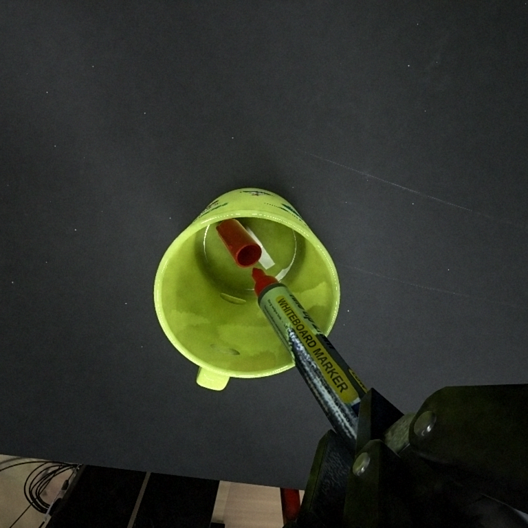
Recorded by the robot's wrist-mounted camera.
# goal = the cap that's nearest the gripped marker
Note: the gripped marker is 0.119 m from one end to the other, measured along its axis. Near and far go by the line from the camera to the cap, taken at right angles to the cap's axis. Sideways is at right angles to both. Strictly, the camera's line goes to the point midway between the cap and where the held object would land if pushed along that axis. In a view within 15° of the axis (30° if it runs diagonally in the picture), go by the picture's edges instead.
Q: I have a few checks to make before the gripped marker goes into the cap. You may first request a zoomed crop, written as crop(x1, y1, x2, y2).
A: crop(210, 210, 310, 310)
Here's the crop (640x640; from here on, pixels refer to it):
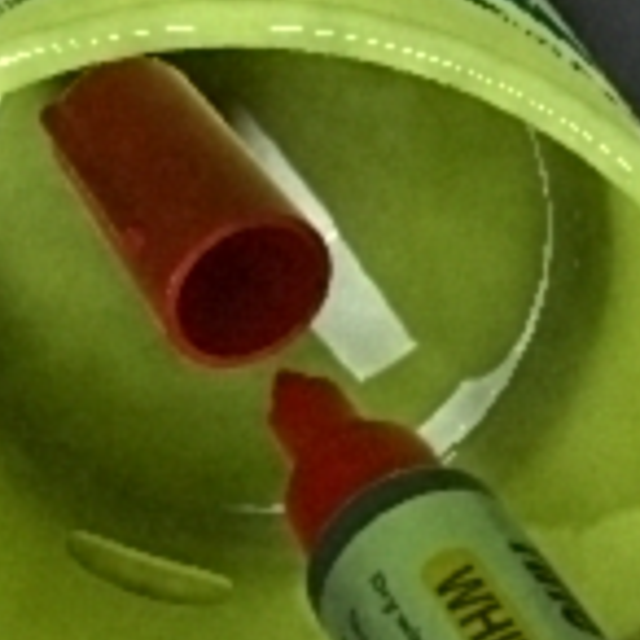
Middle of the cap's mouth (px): (249, 293)
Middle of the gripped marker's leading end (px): (280, 374)
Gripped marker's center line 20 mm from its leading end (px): (368, 502)
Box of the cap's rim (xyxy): [177, 226, 320, 357]
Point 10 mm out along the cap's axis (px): (293, 352)
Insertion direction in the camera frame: [-0.44, -0.56, 0.70]
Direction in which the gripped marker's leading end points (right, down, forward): [-0.40, -0.53, 0.75]
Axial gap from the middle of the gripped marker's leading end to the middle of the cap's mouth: 10.9 mm
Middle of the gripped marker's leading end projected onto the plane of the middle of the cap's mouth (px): (233, 310)
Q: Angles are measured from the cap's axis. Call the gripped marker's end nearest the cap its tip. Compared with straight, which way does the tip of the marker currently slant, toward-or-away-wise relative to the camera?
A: Away from the camera
